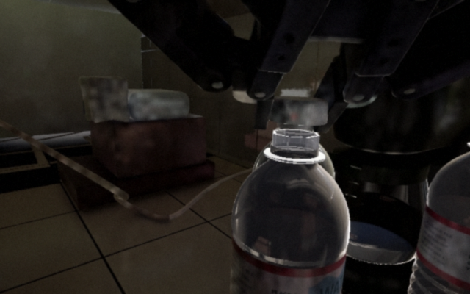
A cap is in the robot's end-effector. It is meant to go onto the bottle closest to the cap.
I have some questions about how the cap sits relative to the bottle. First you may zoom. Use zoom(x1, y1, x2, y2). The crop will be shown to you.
zoom(250, 70, 350, 170)
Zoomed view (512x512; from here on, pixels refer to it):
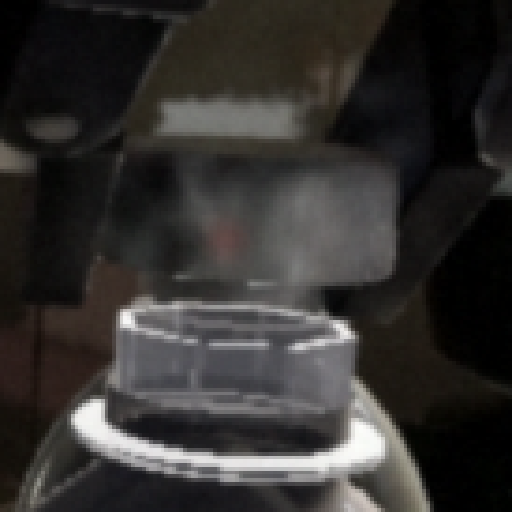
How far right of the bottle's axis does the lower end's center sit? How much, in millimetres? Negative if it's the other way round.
-0.1
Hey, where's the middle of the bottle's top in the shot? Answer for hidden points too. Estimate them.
(233, 323)
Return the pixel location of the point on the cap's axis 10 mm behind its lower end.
(247, 159)
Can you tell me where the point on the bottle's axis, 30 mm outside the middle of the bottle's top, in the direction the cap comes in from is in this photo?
(258, 17)
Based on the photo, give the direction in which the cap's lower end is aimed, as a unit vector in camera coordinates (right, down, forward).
[-0.04, 0.97, 0.25]
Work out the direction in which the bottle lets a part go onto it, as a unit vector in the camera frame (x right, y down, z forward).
[-0.03, 0.97, 0.24]
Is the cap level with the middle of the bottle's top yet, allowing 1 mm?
No
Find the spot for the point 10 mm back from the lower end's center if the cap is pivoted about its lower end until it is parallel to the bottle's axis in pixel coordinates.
(245, 159)
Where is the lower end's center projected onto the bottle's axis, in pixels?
(238, 260)
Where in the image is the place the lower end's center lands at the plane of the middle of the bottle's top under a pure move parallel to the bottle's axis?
(232, 323)
